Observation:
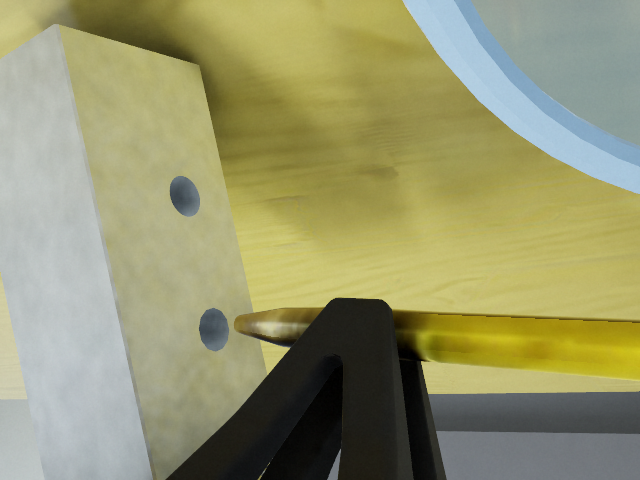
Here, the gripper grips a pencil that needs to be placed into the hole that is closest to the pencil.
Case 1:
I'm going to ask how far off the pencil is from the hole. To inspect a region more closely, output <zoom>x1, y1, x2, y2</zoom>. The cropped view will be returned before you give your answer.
<zoom>140, 240, 330, 430</zoom>
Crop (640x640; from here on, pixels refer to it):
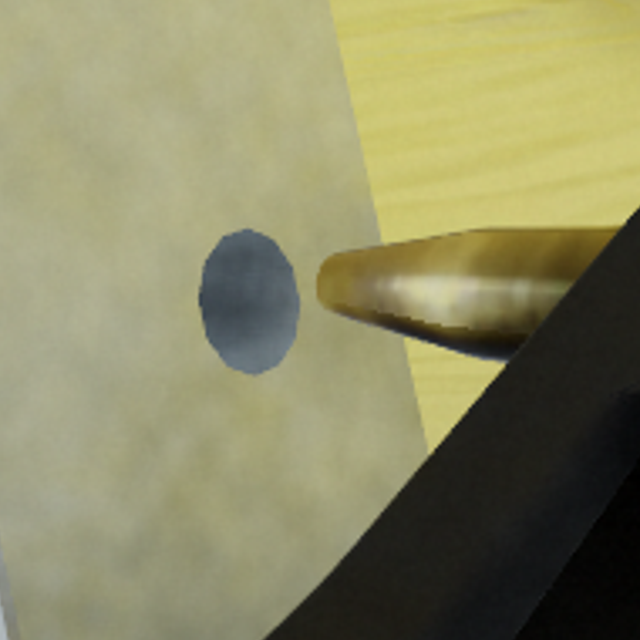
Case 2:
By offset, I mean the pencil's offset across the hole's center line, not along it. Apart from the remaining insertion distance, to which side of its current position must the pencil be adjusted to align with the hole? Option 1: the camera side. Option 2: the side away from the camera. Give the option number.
2
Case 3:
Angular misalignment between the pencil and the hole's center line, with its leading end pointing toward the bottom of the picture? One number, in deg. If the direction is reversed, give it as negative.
-9
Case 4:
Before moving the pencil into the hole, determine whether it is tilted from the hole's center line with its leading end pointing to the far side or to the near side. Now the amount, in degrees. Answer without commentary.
far side, 5°
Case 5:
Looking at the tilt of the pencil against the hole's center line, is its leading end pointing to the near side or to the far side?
far side
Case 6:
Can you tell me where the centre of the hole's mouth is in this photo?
[251, 301]
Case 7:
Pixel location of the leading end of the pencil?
[337, 283]
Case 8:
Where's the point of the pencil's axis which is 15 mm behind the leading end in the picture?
[483, 292]
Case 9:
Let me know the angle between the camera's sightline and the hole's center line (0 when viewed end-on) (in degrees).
48°
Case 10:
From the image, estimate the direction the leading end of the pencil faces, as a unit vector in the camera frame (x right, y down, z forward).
[-0.82, 0.04, 0.57]
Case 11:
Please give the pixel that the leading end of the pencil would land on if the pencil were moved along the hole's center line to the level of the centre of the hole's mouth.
[219, 301]
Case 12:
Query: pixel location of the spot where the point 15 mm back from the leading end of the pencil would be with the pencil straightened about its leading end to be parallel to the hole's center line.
[490, 259]
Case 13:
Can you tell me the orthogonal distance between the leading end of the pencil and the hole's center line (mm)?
4 mm
